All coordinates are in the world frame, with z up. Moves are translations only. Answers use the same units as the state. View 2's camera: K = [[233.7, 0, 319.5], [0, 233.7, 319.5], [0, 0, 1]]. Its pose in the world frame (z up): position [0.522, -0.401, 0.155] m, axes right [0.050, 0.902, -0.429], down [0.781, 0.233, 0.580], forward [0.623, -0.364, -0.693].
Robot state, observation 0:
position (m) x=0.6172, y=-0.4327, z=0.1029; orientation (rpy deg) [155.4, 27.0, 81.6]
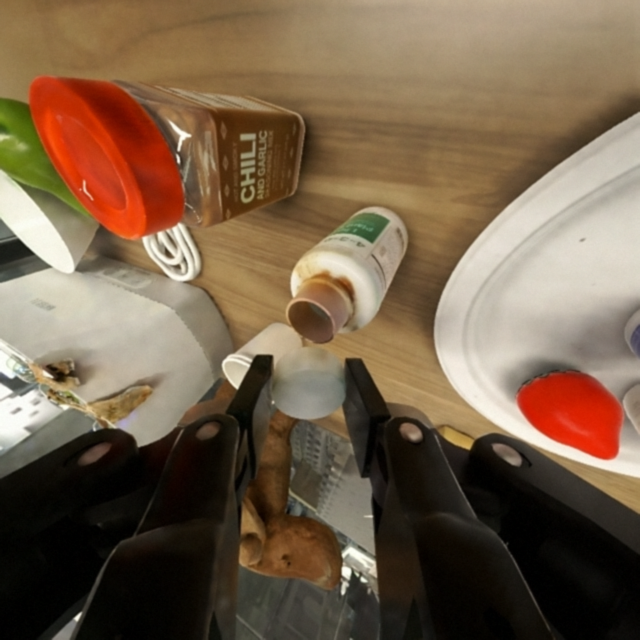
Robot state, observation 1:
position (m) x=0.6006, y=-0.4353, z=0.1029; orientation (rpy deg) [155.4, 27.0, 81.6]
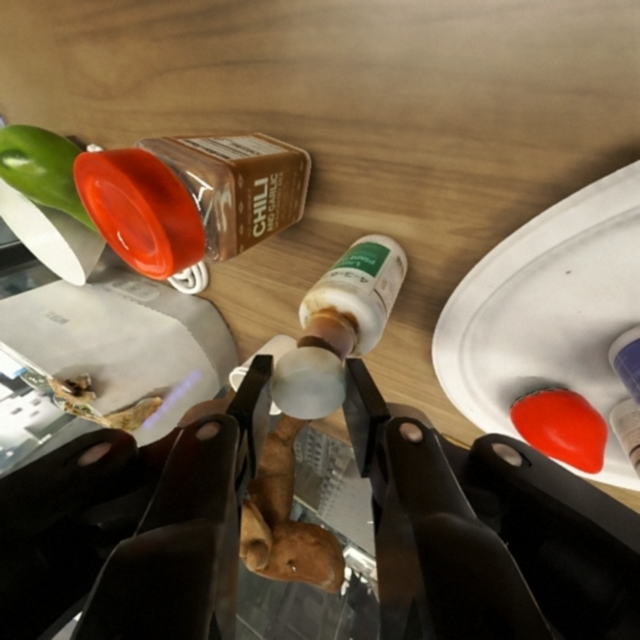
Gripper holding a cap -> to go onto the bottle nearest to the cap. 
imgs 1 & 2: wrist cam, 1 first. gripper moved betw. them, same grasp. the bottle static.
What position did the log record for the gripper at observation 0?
x=0.6172, y=-0.4327, z=0.1029
